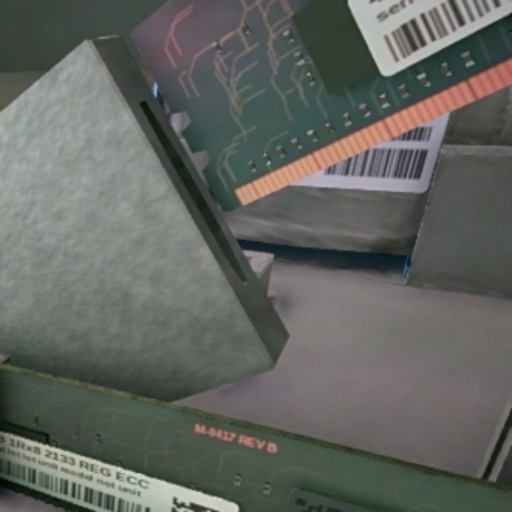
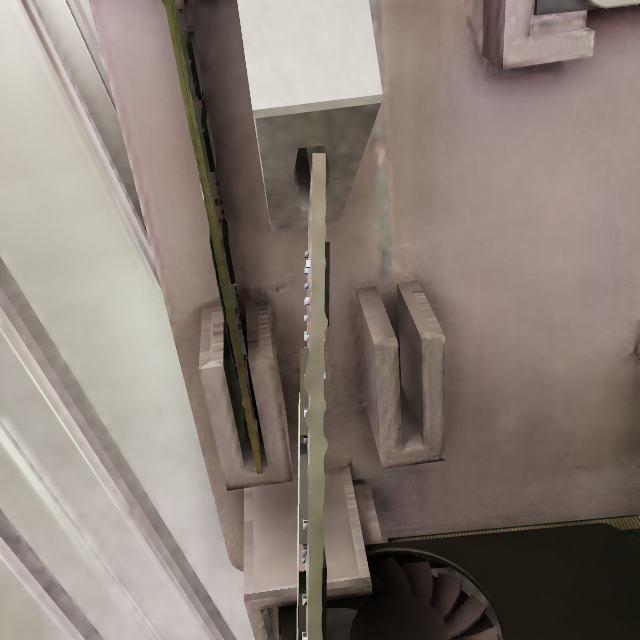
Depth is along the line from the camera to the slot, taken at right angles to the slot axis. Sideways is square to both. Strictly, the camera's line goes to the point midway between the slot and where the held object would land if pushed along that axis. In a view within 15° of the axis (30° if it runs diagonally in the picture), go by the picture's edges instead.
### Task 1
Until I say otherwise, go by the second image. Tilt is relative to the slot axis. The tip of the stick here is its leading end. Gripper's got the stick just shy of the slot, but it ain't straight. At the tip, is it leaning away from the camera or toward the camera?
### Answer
Toward
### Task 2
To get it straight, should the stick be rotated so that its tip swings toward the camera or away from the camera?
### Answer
Away from the camera
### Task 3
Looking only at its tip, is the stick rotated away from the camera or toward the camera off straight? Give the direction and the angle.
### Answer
Toward the camera, 2°
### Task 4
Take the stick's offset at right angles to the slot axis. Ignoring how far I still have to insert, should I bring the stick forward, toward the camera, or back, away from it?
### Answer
I should bring it back.
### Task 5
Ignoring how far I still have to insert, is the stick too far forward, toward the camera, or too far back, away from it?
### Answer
It's too far forward.
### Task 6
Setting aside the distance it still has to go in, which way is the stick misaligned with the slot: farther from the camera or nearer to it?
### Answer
Nearer
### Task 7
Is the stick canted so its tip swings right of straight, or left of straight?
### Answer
Right
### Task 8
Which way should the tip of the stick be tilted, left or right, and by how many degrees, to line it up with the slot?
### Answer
Left, 9 degrees
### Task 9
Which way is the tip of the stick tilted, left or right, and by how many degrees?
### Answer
Right, 9 degrees
